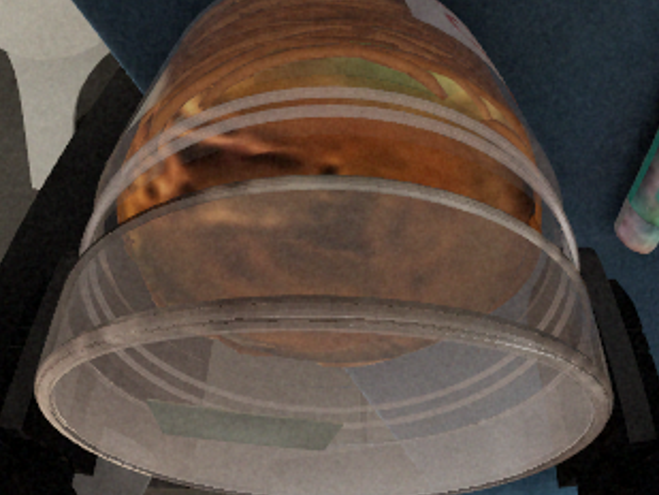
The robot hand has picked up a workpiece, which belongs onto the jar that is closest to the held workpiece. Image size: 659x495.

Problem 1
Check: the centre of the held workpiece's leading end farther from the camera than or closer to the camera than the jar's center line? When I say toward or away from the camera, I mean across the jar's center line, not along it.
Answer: farther

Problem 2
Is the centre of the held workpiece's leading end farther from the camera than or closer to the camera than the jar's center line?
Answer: farther

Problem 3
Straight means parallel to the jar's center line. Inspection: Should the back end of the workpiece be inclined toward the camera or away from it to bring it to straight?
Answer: The back end should be inclined 4° toward the camera.

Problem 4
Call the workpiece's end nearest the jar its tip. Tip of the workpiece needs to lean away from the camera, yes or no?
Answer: Yes

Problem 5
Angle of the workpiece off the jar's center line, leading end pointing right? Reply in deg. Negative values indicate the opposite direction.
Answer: 1

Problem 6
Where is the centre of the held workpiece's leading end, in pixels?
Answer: [324, 371]

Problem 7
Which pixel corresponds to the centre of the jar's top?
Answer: [328, 334]

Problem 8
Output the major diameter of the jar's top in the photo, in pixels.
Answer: 505

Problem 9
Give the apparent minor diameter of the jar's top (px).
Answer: 322

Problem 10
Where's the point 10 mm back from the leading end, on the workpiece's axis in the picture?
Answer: [322, 431]

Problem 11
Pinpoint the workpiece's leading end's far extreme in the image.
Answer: [323, 443]

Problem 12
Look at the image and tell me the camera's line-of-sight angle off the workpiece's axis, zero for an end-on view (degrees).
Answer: 65

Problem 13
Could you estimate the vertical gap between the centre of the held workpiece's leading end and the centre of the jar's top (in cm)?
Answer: 0.49

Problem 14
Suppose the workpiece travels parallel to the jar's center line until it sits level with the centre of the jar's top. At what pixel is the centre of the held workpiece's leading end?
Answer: [324, 345]

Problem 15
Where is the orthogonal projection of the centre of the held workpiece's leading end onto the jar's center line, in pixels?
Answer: [328, 361]

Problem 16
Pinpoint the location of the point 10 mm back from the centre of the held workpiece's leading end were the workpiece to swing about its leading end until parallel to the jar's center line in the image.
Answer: [322, 430]
